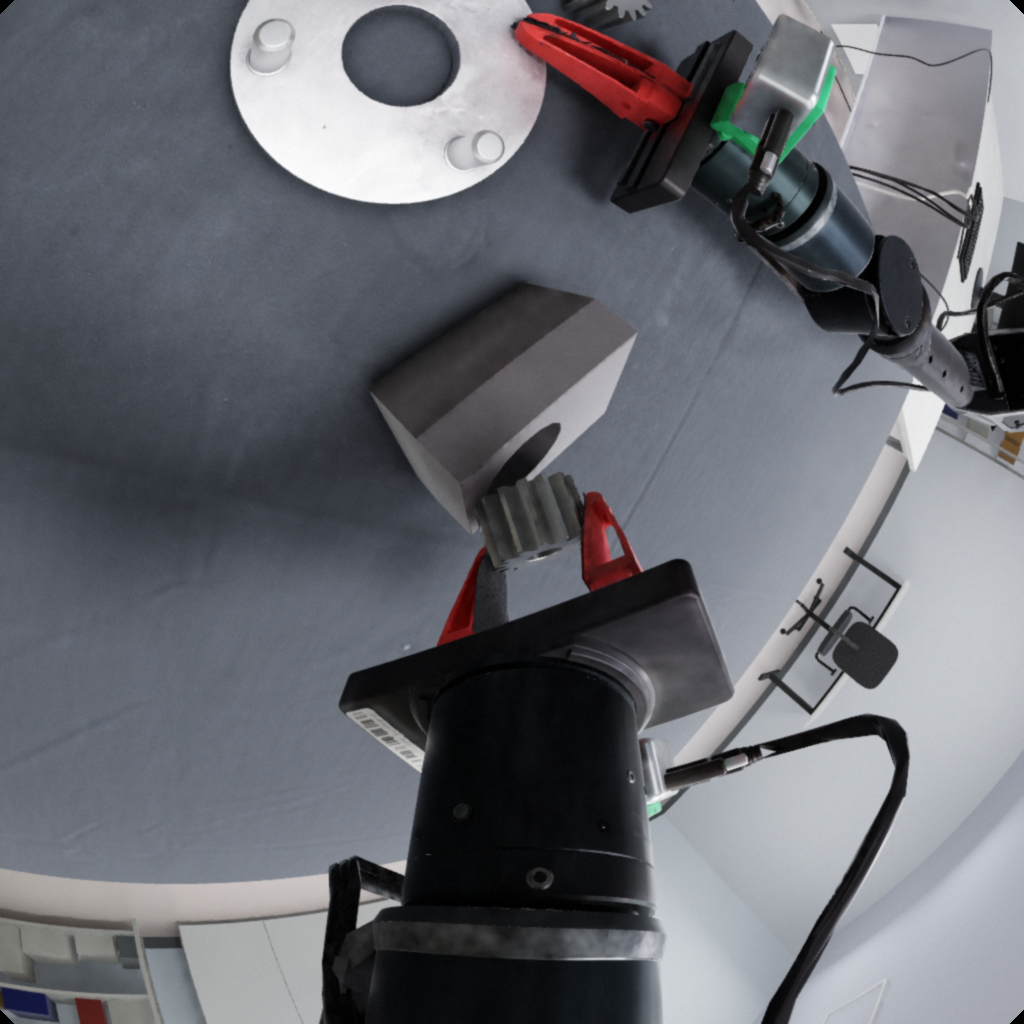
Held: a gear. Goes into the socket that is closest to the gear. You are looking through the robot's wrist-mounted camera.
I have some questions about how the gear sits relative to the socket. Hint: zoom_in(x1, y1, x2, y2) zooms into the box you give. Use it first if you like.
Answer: zoom_in(410, 350, 630, 570)
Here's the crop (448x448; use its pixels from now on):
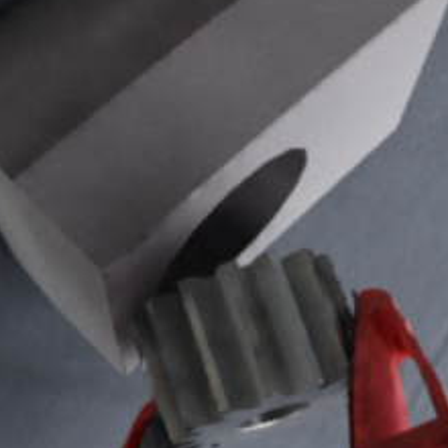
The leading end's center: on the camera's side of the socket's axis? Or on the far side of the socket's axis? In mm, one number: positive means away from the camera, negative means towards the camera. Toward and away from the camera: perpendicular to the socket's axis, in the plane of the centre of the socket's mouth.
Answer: -0.9
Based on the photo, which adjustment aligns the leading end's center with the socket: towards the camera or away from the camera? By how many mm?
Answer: away, 0.9 mm
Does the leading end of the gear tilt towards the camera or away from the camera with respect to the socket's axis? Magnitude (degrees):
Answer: away, 8.0°
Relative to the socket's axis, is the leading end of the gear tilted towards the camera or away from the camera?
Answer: away
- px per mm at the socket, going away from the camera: 1.2
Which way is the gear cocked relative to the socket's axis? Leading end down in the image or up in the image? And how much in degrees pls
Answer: up, 25.5°
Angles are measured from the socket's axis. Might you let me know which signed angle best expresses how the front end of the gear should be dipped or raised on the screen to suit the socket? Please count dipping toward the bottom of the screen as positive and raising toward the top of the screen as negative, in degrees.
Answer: +25.5°
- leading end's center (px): (231, 295)
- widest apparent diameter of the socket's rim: 214 px
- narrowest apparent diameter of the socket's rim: 51 px
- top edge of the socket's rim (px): (307, 152)
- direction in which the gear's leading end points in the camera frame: [-0.31, -0.91, 0.26]
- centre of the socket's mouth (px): (233, 228)
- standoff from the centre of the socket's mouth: 9.4 mm
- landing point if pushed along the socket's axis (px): (198, 263)
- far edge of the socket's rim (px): (248, 246)
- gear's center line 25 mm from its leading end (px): (271, 412)
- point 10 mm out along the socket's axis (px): (269, 262)
